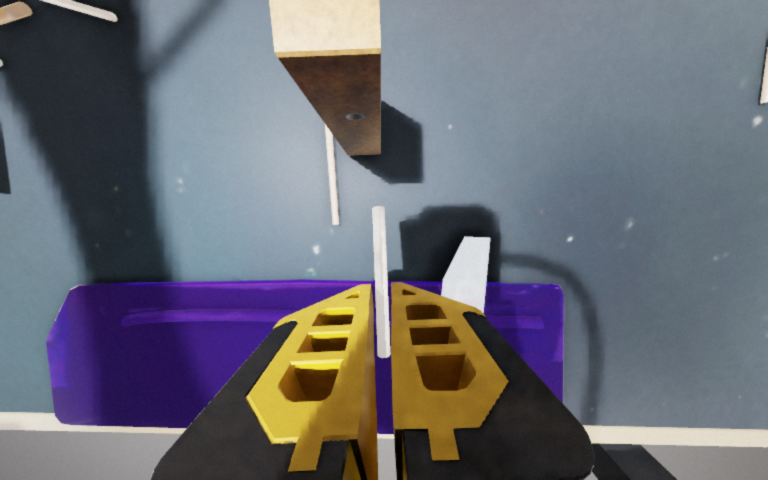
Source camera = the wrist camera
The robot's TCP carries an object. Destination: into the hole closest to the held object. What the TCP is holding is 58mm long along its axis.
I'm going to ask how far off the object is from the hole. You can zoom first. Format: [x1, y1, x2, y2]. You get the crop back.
[220, 50, 490, 320]
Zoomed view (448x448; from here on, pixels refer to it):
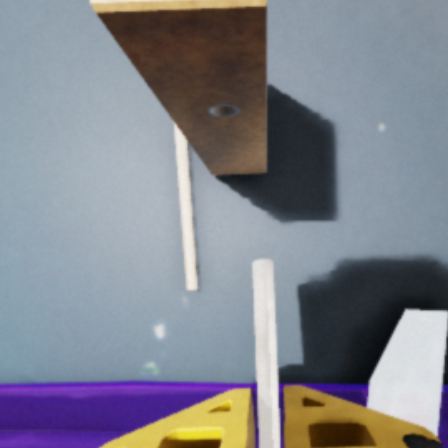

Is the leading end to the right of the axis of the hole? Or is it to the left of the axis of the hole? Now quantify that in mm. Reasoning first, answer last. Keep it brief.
Leading end at [262, 261], hole at [223, 111]
Gap along the axis ≈ 31.3 mm
Pushed straight in, it lands at [256, 122]
Its miss has a component of 32.1 px to the right
Scale that way ≈ 4.6 px/mm
Offset = 32.1 / 4.6 = 7.0 mm
Answer: Right, 7.0 mm

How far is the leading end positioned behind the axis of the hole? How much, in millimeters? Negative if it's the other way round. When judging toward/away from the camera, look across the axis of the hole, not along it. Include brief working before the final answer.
Leading end at [262, 261], hole at [223, 111]
Gap along the axis ≈ 31.3 mm
Pushed straight in, it lands at [256, 122]
Its miss has a component of 12.6 px away from the viewer
Scale that way ≈ 1.55 px/mm
Offset = 12.6 / 1.55 = 8.1 mm
Answer: 8.1

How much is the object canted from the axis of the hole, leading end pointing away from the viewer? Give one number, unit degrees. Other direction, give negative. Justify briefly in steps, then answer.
If it were straight, the object would be seen about 91° from end-on
It's seen about 78° from end-on
Its rear end leans 91 - 78 = 13° toward the viewer, so its leading end points away from the viewer
Answer: 13
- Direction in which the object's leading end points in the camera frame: [-0.04, -1.00, 0.07]
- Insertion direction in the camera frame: [-0.04, -0.99, -0.16]
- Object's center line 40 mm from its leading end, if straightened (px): [269, 417]
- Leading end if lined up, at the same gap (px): [232, 263]
